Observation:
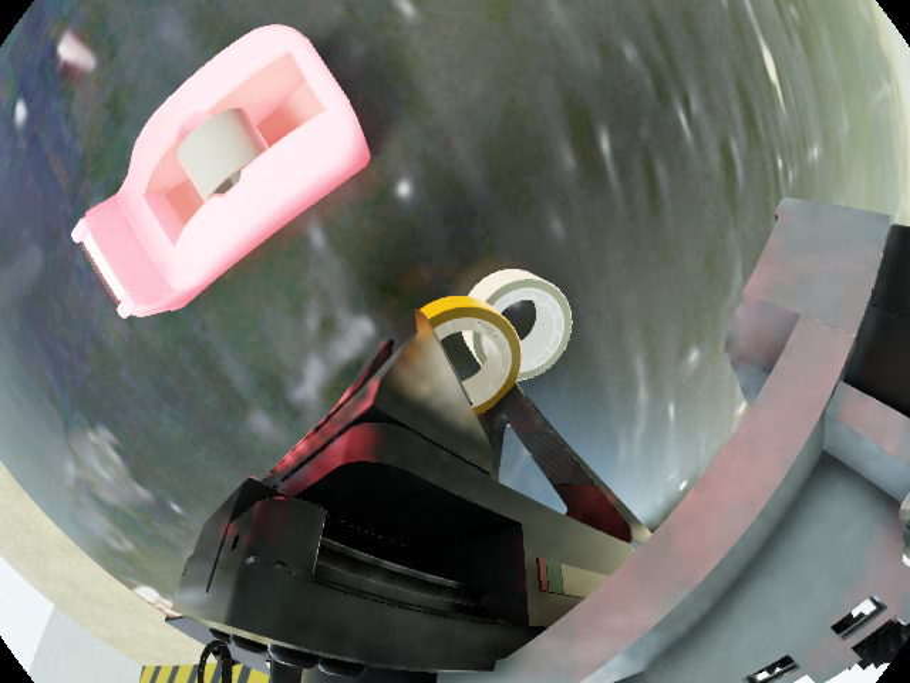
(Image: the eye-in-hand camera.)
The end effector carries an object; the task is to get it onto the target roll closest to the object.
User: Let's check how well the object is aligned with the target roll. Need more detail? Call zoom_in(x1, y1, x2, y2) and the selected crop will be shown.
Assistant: zoom_in(180, 110, 650, 580)
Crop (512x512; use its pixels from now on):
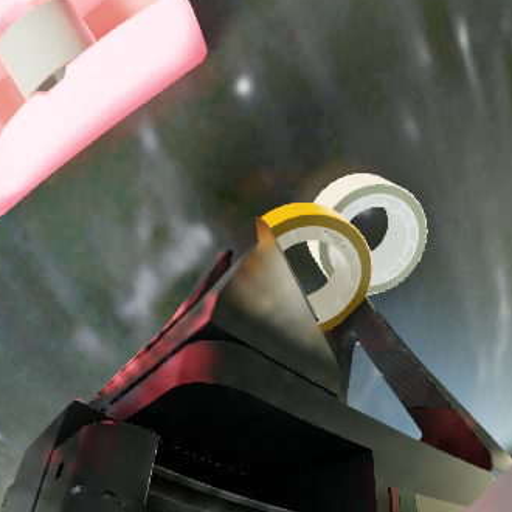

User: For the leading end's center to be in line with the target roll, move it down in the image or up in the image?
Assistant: Up

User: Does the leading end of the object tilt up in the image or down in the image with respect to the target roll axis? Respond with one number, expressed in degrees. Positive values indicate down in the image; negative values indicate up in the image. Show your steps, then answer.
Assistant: Leading end at x=299, y=263
10 mm back along its center line: x=306, y=276
If it were straight, that would be at x=306, y=276
The difference has a component of 0.2 px down in the image
At about 2.89 px/mm, that's 0.2 / 2.89 = 0.1 mm
Its back end leans asin(0.1 / 10) = 1° that way, so its leading end points up in the image
Answer: -1
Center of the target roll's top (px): x=375, y=241
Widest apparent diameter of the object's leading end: 126 px
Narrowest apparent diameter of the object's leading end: 113 px
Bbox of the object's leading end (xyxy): [236, 202, 359, 318]
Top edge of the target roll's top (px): x=378, y=182
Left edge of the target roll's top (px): x=316, y=246
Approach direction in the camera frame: [-0.21, -0.36, 0.91]
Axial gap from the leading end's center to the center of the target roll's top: 1.0 mm
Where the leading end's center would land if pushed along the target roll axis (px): x=299, y=262
